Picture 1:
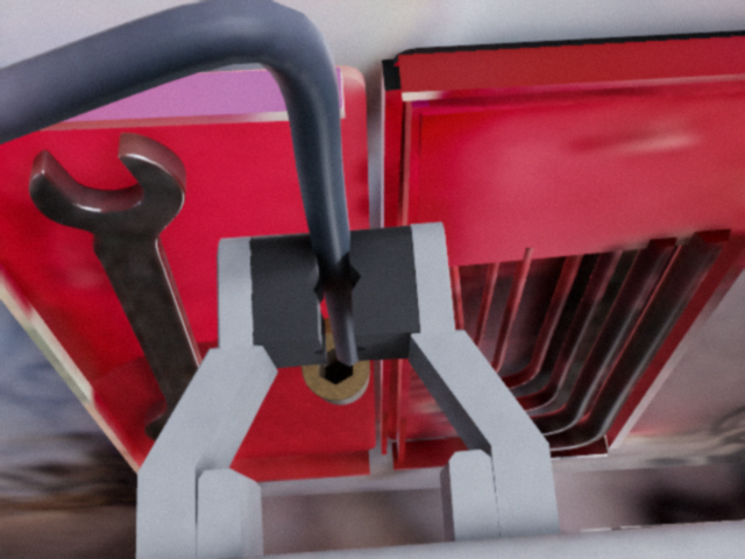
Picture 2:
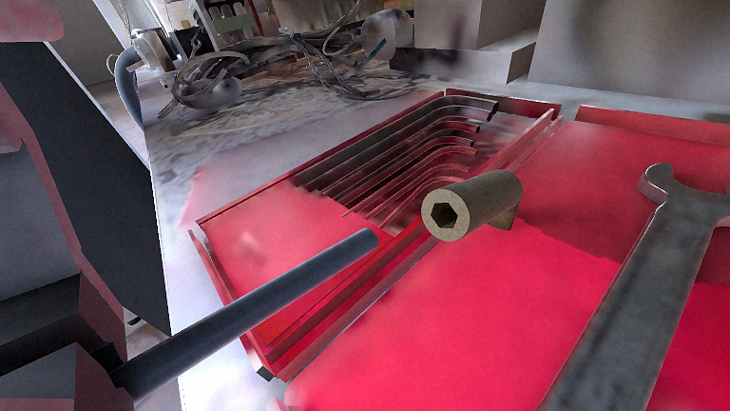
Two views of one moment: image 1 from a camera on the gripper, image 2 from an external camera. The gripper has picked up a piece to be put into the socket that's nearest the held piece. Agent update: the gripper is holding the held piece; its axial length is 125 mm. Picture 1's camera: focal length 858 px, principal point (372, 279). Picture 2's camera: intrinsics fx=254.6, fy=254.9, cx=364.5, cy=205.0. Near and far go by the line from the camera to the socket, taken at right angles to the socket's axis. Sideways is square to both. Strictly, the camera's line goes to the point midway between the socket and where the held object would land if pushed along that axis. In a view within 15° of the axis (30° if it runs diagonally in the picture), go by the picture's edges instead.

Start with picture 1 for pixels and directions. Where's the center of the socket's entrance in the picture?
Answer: (335, 366)

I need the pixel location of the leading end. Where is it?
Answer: (349, 352)

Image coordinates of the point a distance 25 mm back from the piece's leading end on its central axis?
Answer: (343, 320)

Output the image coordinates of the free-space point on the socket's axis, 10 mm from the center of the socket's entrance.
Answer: (334, 363)

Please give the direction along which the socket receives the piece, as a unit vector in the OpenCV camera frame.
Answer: [-0.01, 0.17, 0.99]

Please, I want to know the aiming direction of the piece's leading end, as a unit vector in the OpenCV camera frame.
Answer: [0.02, 0.33, 0.94]

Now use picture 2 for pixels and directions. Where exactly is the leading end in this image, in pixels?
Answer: (370, 237)

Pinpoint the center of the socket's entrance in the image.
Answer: (443, 215)

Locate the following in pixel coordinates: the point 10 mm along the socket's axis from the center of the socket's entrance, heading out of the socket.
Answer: (424, 224)

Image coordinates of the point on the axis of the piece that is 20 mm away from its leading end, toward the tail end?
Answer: (302, 279)

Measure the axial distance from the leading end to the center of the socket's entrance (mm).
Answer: 27.6

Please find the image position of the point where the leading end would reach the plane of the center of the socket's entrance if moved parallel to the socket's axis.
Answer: (432, 212)

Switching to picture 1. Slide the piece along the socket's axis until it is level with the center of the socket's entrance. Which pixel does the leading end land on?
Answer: (351, 362)

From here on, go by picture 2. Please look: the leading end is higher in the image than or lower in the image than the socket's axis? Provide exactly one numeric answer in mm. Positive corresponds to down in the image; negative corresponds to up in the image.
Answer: -2.5

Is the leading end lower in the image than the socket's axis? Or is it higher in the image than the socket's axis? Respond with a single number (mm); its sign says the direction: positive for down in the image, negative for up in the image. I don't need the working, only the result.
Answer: -2.5

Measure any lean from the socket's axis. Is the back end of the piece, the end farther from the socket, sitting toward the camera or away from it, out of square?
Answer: Away from it

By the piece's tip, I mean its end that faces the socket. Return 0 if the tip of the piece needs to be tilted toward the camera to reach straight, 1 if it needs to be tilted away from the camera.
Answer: 1

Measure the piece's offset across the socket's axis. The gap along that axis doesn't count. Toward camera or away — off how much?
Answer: 3.4 mm away from the camera.

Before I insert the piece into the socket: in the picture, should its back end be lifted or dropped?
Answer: Lifted
